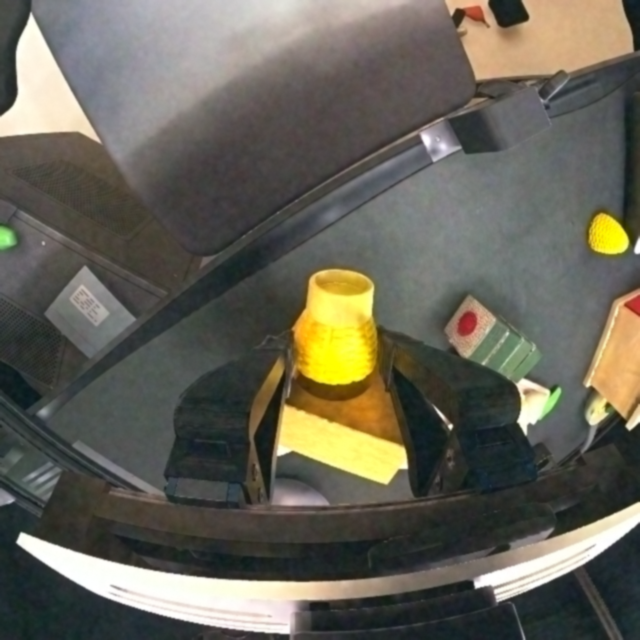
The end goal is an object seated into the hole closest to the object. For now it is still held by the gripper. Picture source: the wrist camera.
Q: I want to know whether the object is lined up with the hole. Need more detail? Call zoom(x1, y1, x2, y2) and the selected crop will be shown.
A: zoom(230, 250, 430, 450)
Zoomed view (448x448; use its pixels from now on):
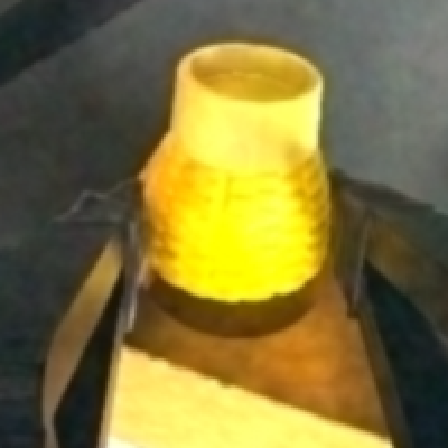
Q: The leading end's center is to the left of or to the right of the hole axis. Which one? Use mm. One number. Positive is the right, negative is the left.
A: -0.5
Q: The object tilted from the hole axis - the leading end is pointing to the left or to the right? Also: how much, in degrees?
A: right, 2 degrees
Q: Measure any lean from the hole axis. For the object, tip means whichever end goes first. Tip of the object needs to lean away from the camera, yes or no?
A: Yes
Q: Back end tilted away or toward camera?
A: away
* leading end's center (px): [232, 243]
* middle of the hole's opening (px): [232, 259]
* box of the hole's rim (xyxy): [137, 192, 325, 338]
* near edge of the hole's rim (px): [220, 337]
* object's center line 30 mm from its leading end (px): [245, 114]
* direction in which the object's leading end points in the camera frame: [-0.06, 0.85, 0.52]
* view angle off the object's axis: 52 degrees
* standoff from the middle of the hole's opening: 5.1 mm
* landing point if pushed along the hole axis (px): [229, 259]
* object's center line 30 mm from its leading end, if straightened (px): [248, 133]
